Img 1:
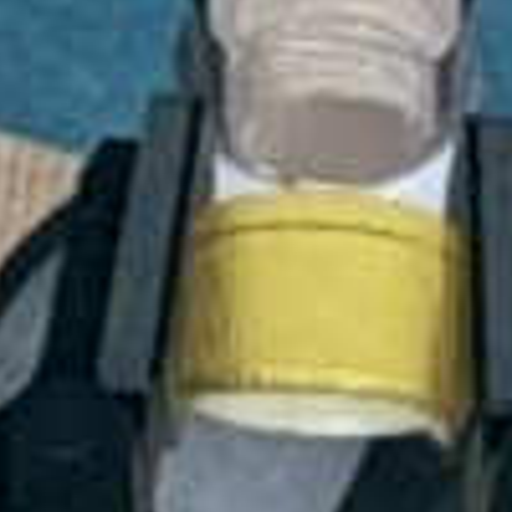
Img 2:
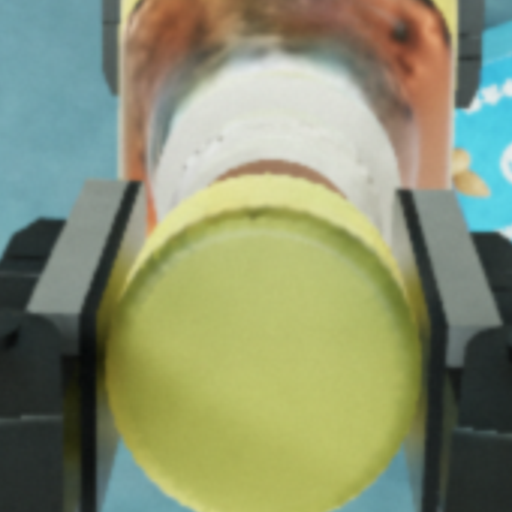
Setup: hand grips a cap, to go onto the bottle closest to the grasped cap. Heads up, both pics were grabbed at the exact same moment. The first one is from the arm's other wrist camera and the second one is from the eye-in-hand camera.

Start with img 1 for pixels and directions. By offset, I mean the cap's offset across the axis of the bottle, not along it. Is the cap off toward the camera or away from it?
toward

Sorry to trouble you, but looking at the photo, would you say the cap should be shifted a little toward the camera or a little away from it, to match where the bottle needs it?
away

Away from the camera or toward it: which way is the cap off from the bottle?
toward

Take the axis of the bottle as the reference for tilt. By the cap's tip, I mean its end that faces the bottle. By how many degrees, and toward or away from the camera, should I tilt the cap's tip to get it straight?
8 degrees, away from the camera.

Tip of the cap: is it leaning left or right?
Right.

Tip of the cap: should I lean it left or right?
Left.

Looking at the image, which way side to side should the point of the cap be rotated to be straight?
Left
